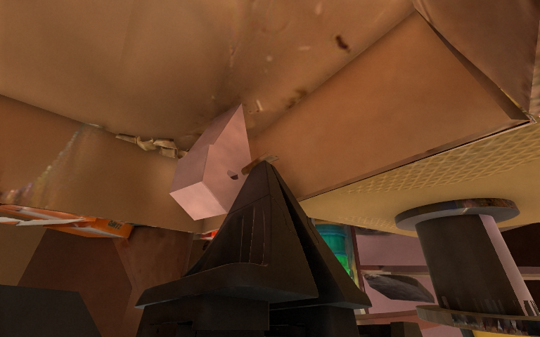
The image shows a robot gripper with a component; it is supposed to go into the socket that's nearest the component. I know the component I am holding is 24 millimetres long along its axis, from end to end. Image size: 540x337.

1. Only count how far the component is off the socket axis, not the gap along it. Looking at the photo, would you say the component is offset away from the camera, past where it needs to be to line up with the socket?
Yes
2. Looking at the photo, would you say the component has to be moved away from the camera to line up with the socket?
No
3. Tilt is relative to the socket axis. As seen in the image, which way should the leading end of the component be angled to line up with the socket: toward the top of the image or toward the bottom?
top
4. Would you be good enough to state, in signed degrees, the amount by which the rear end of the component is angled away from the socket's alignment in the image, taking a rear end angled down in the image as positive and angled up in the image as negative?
-7°
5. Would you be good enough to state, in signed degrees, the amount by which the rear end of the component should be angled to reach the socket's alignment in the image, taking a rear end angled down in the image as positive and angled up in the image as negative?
+7°
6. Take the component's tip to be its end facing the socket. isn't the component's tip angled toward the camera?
yes
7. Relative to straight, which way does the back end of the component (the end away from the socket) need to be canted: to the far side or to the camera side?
Camera side
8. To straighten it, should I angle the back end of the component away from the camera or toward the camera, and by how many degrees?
Toward the camera, 19 degrees
